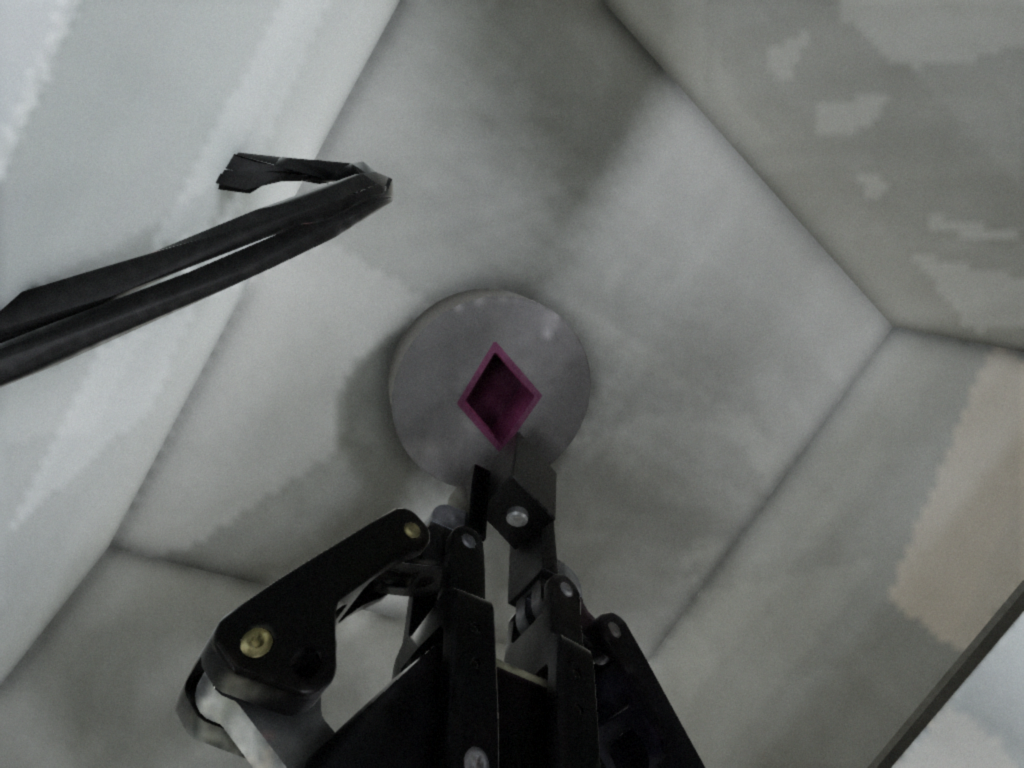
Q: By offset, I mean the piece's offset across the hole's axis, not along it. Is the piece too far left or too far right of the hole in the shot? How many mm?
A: Right, 4.5 mm
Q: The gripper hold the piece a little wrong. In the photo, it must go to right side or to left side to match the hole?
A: Left side
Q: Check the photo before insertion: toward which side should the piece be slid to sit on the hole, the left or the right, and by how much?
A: The left, 4.5 mm
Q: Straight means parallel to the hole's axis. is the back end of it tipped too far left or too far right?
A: left
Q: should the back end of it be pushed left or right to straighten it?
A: right
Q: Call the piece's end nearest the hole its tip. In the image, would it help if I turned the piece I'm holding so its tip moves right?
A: No
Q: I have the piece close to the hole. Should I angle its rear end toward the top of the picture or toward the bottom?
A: Top
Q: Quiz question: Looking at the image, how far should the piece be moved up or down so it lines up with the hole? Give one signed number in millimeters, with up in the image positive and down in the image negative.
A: +25.4 mm
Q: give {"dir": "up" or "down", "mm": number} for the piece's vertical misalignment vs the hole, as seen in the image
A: {"dir": "down", "mm": 25.4}
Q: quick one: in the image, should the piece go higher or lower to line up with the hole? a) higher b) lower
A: a
